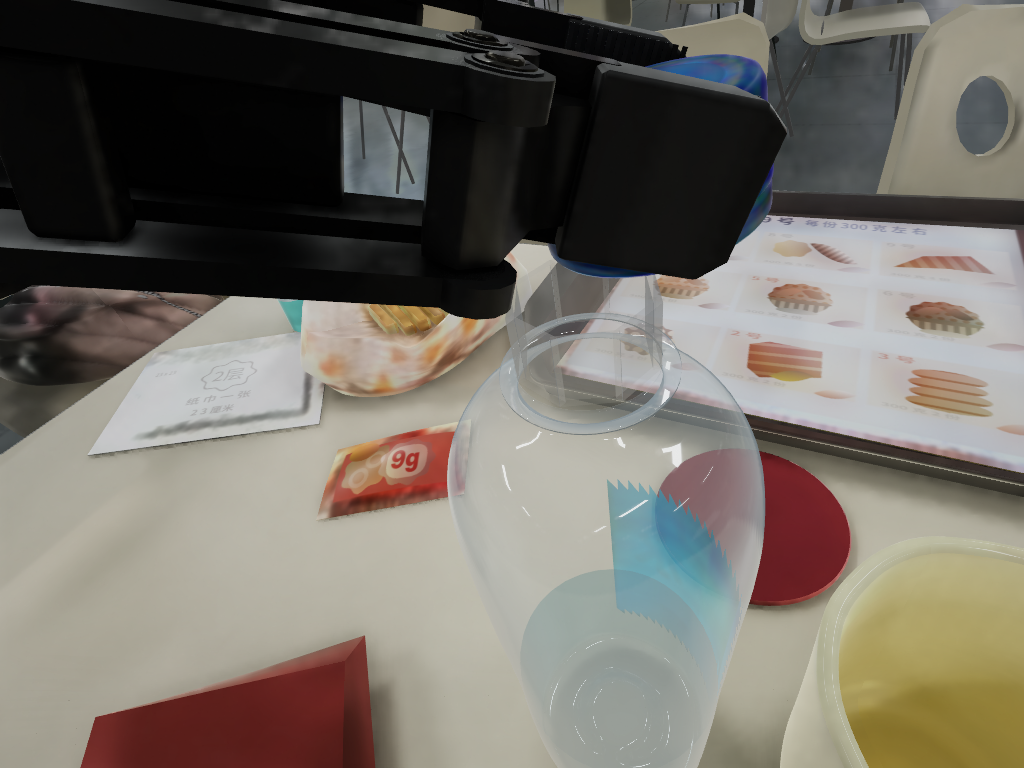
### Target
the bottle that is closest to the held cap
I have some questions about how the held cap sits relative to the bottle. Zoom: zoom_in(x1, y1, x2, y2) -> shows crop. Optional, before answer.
zoom_in(430, 0, 950, 520)
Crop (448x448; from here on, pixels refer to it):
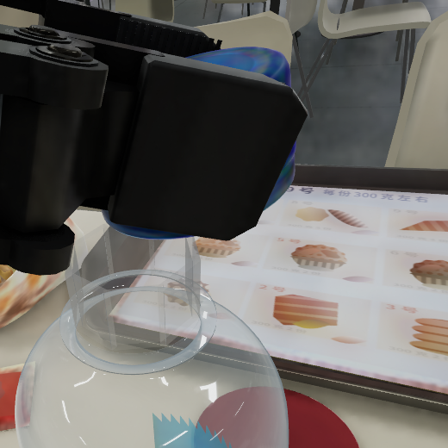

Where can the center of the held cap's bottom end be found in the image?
[192, 189]

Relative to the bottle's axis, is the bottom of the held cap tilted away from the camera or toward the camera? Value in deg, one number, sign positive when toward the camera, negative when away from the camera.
1

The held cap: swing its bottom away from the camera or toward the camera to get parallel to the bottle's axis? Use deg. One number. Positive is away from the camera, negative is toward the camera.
1

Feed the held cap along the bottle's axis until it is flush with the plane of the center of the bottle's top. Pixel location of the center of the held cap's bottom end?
[192, 244]

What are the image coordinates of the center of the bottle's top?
[130, 252]

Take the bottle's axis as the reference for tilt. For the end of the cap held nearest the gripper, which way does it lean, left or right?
left

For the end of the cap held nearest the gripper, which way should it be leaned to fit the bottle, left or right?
right
